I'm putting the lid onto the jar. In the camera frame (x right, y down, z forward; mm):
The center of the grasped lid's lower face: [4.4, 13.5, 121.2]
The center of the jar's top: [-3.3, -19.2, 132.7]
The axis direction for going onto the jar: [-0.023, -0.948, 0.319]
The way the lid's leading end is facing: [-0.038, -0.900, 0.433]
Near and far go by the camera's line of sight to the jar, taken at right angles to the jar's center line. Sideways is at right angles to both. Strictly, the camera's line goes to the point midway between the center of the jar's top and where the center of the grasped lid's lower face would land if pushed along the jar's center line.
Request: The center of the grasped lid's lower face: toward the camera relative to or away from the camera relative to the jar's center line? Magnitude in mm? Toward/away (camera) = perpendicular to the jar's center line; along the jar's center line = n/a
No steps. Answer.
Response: toward, 0.3 mm
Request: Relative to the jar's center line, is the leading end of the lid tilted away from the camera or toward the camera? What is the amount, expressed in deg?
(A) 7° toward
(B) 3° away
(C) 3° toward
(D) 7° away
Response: D
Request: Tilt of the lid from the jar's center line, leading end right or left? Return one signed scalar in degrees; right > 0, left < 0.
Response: -1
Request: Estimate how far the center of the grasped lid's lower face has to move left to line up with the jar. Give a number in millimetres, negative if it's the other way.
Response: +6.9
